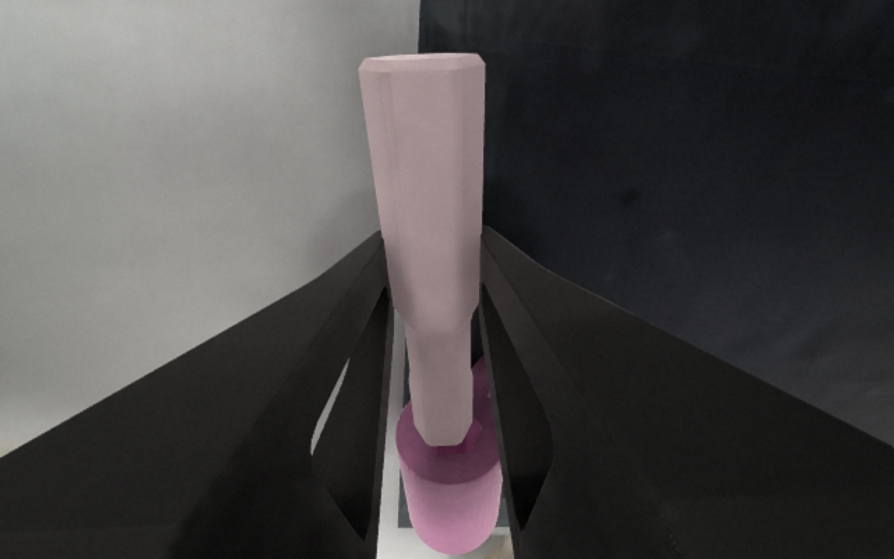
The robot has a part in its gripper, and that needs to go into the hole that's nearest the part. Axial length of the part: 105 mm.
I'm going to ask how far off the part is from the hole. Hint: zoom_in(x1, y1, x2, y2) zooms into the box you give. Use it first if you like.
zoom_in(300, 240, 610, 550)
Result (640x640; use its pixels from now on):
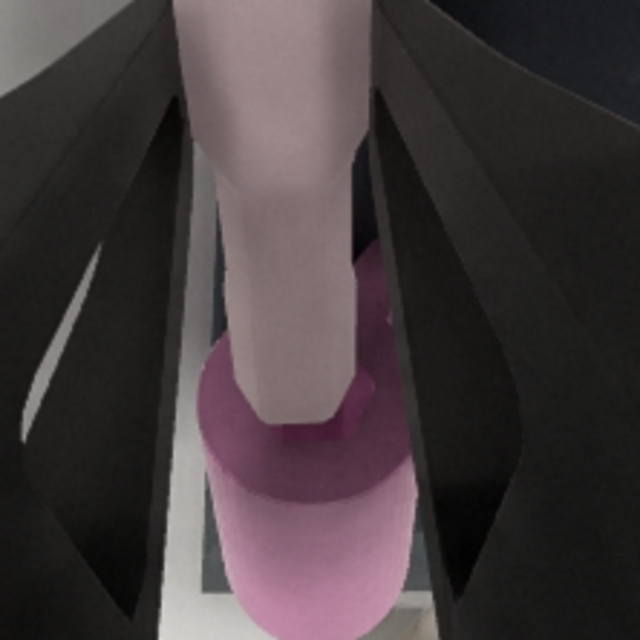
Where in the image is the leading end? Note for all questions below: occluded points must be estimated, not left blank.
(295, 377)
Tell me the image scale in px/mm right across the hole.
5.9
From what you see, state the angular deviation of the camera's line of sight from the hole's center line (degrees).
33°
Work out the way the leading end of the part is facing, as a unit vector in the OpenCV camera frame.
[0.03, 0.83, 0.55]
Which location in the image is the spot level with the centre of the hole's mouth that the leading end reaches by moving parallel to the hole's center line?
(296, 405)
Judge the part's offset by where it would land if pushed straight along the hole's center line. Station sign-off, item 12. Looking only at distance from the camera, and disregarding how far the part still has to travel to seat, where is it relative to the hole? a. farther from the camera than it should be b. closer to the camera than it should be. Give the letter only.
b
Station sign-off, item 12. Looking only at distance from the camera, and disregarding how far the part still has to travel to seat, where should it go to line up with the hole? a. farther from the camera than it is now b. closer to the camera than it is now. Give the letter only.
a
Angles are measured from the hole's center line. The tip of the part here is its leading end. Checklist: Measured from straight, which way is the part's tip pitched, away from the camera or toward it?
The tip is pitched 2° toward the camera.
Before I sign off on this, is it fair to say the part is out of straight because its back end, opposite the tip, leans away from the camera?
Yes
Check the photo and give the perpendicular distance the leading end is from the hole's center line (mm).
4.1 mm
